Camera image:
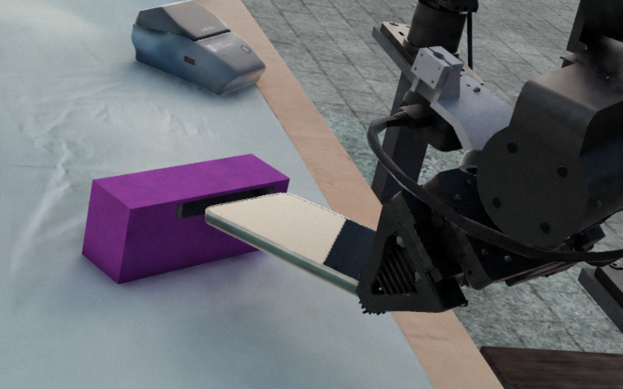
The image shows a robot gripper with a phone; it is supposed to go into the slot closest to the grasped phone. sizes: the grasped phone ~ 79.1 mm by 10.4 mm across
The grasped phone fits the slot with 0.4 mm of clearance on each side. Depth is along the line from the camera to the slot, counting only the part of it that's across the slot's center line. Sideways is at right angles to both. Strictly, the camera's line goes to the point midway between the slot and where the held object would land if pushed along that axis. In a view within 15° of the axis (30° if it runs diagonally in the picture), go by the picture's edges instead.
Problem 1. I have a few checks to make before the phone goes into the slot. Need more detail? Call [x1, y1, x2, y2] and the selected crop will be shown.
[160, 130, 410, 380]
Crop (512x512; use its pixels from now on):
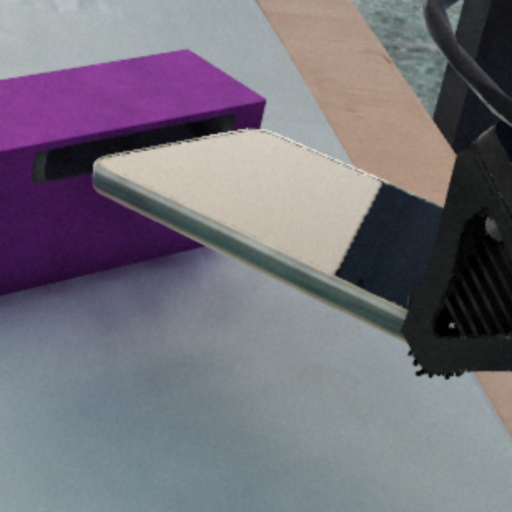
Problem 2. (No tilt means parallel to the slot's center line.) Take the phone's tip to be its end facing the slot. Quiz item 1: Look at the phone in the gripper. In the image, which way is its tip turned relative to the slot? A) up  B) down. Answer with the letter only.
B
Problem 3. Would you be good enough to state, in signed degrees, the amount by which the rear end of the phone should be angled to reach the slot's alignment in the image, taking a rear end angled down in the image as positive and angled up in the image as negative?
+7°
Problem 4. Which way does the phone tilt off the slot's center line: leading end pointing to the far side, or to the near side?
far side
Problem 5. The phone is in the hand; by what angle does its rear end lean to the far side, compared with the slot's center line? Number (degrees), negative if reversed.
-5
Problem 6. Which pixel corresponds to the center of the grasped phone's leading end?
(172,154)
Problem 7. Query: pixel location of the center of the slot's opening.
(136,148)
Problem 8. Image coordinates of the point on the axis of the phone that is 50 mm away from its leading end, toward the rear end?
(272,200)
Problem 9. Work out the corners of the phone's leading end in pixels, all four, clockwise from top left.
(92,156), (250,126), (247,152), (90,184)
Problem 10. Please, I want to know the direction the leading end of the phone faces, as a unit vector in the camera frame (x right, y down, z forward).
[-0.69, -0.29, 0.66]
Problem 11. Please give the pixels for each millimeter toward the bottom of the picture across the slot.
2.9
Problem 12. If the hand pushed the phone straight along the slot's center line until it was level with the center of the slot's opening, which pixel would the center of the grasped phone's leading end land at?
(144,135)
